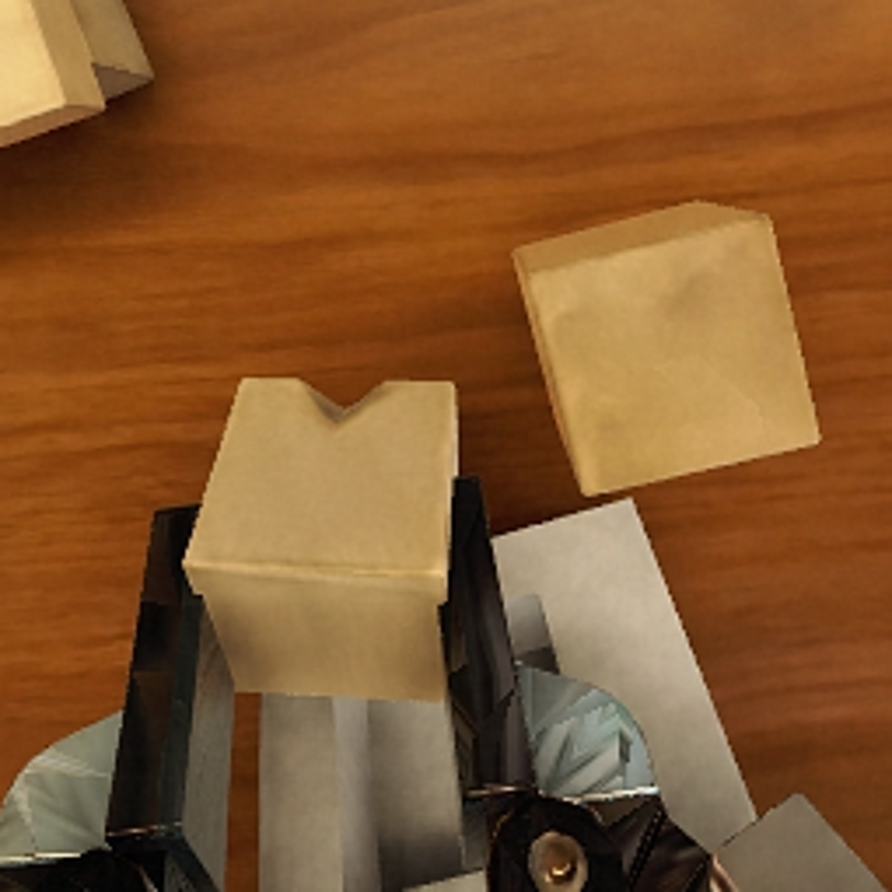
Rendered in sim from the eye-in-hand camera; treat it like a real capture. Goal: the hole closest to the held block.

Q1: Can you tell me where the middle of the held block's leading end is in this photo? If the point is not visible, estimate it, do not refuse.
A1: (353, 596)
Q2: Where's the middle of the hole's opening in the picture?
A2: (450, 733)
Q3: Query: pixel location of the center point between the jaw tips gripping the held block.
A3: (327, 531)
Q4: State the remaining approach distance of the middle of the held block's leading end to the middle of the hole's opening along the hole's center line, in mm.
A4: 20.9 mm
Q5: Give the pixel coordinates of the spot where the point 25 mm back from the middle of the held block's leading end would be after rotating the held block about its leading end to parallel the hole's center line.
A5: (287, 495)
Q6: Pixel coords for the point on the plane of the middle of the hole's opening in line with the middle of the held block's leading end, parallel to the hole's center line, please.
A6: (397, 662)
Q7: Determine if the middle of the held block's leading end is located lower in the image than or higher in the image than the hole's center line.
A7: Higher
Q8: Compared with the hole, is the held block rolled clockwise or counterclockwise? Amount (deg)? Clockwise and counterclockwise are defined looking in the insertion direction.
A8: Clockwise, 12°
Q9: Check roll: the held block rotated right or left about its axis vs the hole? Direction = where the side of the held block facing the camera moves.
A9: Left
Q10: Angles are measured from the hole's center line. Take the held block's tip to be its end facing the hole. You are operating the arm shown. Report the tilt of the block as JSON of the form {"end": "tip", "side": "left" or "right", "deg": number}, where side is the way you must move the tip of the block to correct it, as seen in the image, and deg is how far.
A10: {"end": "tip", "side": "right", "deg": 14}
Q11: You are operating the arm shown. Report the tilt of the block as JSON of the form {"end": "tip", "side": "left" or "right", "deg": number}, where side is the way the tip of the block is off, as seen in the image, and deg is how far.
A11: {"end": "tip", "side": "left", "deg": 14}
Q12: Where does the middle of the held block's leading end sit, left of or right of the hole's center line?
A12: Left
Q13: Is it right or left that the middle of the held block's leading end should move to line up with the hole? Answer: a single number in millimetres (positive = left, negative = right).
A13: -8.2
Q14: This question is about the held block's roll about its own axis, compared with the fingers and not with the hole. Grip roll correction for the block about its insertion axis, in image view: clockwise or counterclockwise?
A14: counterclockwise
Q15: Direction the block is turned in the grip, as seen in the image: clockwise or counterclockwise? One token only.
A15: clockwise
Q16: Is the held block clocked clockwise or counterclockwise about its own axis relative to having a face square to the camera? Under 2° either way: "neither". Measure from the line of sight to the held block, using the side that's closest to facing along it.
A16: Clockwise
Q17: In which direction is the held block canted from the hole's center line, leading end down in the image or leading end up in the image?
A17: Down
